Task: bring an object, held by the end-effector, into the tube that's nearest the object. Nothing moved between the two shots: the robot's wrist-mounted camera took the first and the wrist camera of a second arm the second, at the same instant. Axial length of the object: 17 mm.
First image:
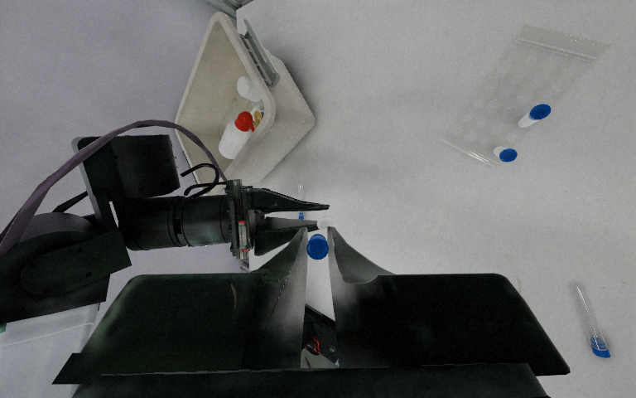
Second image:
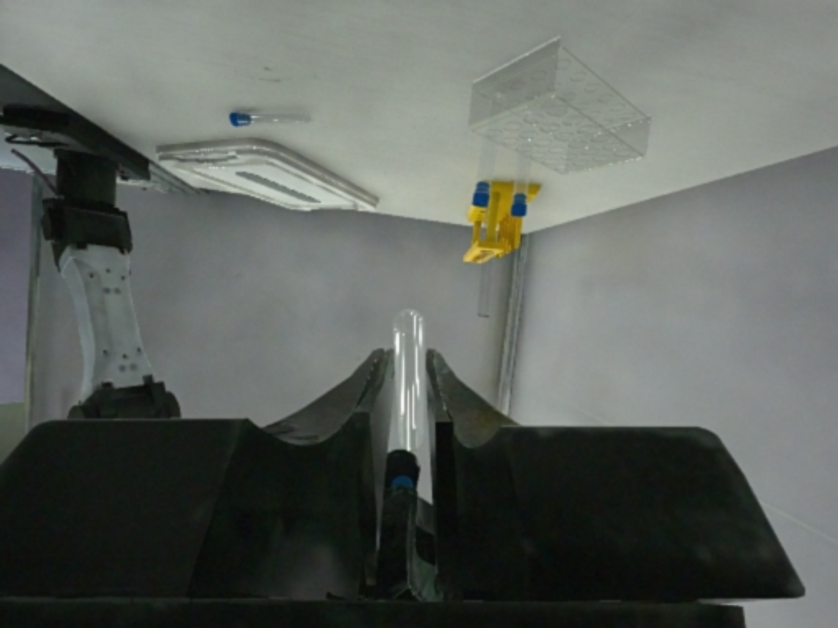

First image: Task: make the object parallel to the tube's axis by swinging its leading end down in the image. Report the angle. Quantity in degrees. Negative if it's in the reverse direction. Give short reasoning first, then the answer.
Leading end at (317, 241)
10 mm back along its center line: (317, 245)
If it were straight, that would be at (317, 245)
The difference has a component of 0.1 px down in the image
At about 1.61 px/mm, that's 0.1 / 1.61 = 0.1 mm
Its back end leans asin(0.1 / 10) = 1° that way, so its leading end points up in the image
Answer: 1

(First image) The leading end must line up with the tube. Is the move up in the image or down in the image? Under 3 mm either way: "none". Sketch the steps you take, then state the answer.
Leading end at (317, 241), tube at (324, 224)
Gap along the axis ≈ 33.6 mm
Pushed straight in, it lands at (318, 230)
Its miss has a component of 6.5 px down in the image
Scale that way ≈ 1.2 px/mm
Offset = 6.5 / 1.2 = 5.4 mm
Answer: up
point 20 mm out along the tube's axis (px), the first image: (324, 229)
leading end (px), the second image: (402, 484)
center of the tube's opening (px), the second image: (411, 439)
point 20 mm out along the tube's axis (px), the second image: (412, 461)
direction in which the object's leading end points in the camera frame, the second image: [0.00, -0.77, -0.64]
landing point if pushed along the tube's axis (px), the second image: (400, 449)

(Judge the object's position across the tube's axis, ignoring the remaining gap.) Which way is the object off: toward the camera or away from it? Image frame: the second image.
Toward the camera, 4.6 mm.
